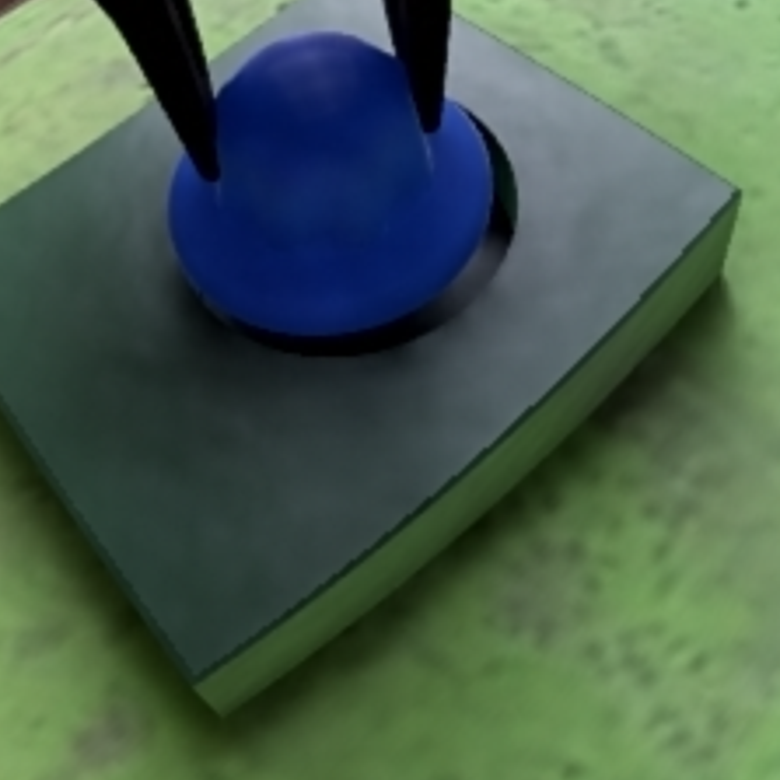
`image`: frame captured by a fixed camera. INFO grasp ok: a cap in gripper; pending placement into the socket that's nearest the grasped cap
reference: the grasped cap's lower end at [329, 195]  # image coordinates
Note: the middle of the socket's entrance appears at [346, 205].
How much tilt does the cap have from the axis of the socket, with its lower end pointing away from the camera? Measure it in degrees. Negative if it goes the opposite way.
+0.1
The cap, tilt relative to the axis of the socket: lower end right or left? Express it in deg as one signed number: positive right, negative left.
-1.2
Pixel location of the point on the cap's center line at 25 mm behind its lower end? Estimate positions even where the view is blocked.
[310, 93]
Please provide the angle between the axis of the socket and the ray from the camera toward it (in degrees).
38.6 degrees
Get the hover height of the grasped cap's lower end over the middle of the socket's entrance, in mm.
3.3 mm
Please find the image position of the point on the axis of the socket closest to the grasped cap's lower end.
[343, 193]
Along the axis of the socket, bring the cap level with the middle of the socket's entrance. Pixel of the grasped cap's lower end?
[331, 206]
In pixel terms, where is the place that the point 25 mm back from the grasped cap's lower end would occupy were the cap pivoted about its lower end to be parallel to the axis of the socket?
[307, 93]
